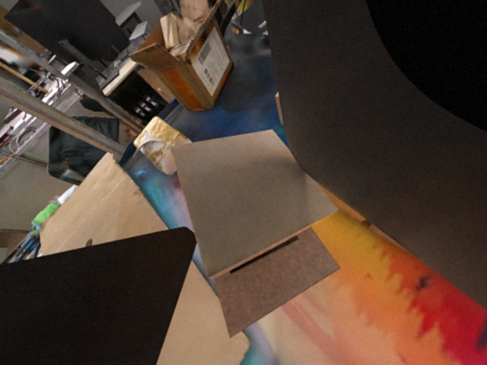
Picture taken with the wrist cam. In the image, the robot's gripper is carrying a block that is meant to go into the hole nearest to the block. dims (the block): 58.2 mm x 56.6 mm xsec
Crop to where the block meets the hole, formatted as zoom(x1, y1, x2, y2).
zoom(160, 110, 400, 350)
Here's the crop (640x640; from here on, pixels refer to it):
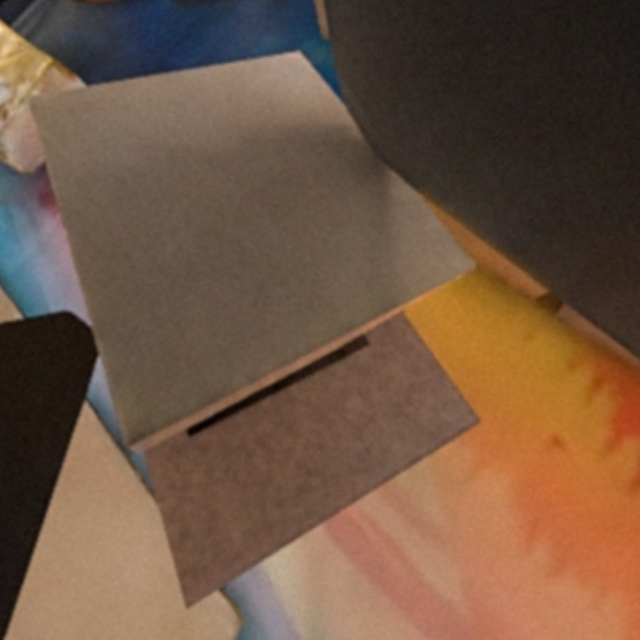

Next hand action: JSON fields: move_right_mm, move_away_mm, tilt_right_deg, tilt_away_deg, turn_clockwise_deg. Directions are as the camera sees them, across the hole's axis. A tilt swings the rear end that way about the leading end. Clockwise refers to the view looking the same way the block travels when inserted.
{"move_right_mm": 12.1, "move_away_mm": 5.0, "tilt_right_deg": -8, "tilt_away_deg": 1, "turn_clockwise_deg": 1}

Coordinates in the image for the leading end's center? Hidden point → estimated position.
[202, 297]

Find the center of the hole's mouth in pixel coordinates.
[242, 297]

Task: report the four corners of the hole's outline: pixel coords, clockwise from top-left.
[127, 255], [279, 200], [370, 344], [188, 438]

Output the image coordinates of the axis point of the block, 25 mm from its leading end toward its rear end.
[214, 262]

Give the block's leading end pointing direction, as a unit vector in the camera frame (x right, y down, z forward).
[-0.16, 0.56, 0.81]

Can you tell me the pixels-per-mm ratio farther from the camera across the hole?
3.0

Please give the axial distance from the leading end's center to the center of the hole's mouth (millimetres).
10.1

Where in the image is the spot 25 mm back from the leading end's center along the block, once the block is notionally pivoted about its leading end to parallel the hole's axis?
[201, 260]

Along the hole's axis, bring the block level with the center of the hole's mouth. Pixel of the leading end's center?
[203, 309]

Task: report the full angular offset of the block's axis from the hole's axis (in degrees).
8
